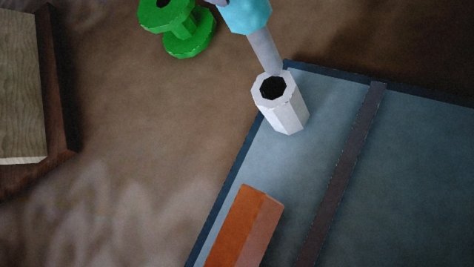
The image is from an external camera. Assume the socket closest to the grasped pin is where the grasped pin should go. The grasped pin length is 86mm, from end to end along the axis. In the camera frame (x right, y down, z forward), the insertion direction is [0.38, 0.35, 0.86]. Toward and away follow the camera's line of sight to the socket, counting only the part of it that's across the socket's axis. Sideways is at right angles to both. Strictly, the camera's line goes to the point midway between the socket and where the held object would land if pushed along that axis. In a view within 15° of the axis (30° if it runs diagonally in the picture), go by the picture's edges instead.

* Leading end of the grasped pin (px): (276, 72)
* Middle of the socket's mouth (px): (272, 87)
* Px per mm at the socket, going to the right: 2.0
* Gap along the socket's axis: 0.0027 m
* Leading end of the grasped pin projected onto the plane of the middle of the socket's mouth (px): (277, 74)
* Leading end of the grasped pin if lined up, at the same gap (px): (271, 85)
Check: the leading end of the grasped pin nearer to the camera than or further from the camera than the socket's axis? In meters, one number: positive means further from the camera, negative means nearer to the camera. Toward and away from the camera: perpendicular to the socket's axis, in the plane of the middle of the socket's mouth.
0.0052
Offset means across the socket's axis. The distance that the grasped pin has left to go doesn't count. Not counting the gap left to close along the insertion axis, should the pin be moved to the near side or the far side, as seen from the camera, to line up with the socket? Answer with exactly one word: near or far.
near
